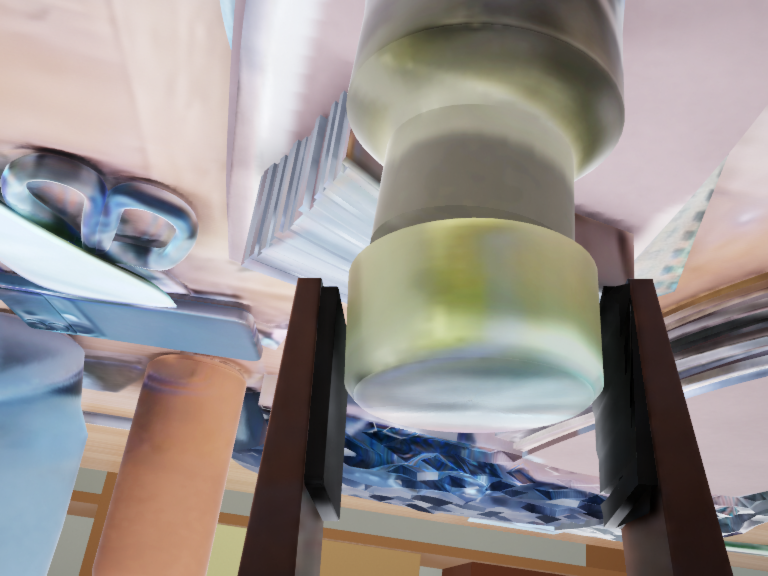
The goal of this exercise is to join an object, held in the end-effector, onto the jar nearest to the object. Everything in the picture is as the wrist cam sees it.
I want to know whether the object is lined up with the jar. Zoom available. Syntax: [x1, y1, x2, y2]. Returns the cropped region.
[290, 110, 710, 530]
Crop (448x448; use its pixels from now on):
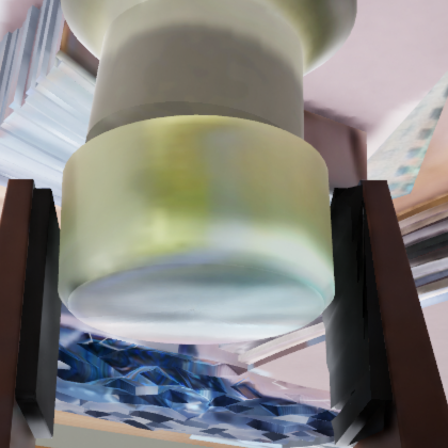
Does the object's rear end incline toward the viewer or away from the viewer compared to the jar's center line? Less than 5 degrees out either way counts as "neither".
neither
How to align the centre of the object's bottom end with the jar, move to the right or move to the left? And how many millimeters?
left, 0.6 mm
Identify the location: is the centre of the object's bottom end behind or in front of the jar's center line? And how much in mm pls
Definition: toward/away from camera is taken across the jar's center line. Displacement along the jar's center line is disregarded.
behind, 2.6 mm
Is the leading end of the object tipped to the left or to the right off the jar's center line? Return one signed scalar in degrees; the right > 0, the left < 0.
-5.2
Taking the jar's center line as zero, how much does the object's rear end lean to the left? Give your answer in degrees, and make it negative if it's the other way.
-5.2
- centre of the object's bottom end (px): (193, 186)
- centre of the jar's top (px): (192, 158)
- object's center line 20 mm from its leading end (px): (195, 293)
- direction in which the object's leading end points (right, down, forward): [0.03, -0.90, 0.44]
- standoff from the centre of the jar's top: 4.1 mm
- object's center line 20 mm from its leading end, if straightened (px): (184, 293)
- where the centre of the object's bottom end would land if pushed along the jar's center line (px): (194, 165)
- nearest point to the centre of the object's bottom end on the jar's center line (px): (190, 179)
